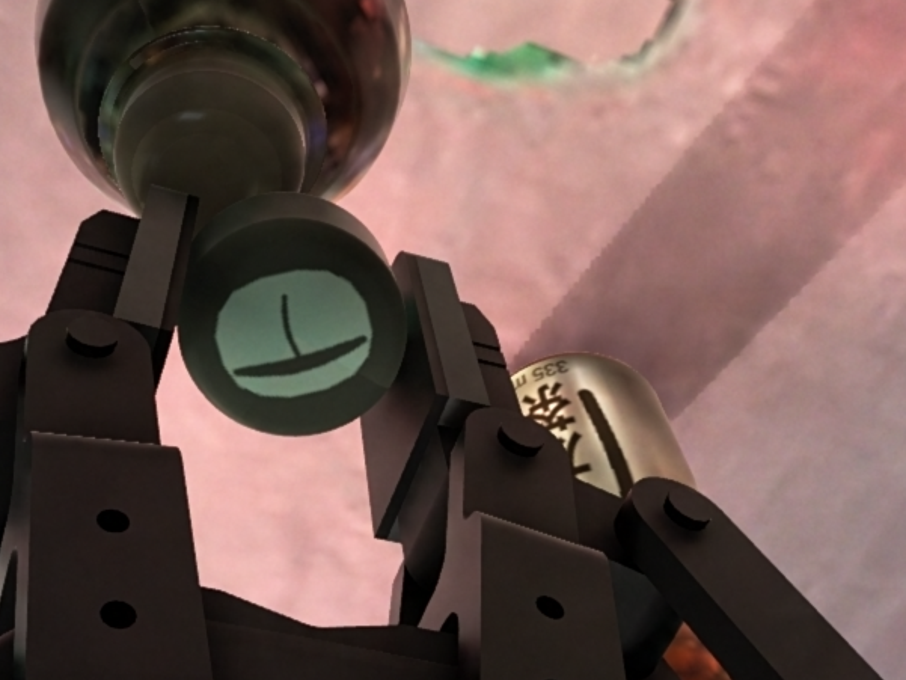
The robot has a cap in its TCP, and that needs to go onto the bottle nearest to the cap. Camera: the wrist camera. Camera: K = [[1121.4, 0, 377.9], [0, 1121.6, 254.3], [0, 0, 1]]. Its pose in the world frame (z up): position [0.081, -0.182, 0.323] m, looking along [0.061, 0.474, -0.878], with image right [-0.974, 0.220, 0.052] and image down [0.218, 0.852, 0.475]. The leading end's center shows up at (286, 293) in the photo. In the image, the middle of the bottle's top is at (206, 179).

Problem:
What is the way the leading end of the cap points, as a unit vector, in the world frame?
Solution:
[0.12, 0.16, -0.98]
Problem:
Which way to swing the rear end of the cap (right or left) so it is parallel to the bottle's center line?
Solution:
left
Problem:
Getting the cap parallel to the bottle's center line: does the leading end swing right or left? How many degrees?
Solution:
3° right
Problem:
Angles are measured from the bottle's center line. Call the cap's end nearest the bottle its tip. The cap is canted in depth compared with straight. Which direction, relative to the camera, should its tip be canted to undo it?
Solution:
Toward the camera
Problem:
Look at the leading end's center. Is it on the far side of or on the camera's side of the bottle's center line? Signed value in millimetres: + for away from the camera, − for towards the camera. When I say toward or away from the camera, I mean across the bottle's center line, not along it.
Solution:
13
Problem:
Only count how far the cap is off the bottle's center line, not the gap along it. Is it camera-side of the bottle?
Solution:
No.
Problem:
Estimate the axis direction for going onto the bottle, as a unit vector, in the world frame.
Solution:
[0.00, 0.00, -1.00]
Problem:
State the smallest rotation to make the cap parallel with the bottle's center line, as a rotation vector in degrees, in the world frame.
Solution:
[-9, 7, 0]
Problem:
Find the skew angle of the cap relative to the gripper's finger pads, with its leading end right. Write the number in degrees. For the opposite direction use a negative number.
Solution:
0
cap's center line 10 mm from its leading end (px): (290, 319)
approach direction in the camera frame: [-0.05, -0.48, 0.88]
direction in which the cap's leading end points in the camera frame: [-0.13, -0.31, 0.94]
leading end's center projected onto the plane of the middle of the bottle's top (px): (287, 271)
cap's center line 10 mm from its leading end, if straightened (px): (284, 332)
